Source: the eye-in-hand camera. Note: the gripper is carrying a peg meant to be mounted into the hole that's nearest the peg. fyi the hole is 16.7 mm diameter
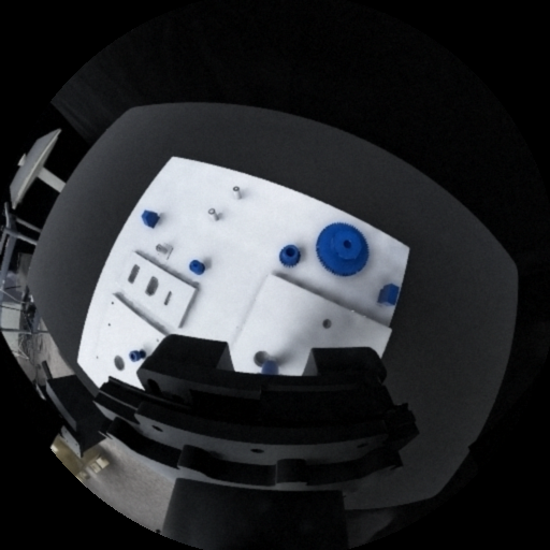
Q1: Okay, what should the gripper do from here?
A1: Swing the peg's back end 8.0 degrees toward the top of the picture, pivoting on its leading end. Shift the peg 8.1 mm to the left and 6.4 mm toward the top of the picture. Then guide it straight in.
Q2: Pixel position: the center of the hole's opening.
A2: (262, 359)
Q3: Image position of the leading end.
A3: (270, 367)
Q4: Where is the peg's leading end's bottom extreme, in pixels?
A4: (270, 374)
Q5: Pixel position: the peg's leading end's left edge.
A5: (262, 367)
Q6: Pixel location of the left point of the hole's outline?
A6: (253, 359)
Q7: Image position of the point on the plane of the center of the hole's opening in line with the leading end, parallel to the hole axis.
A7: (270, 365)
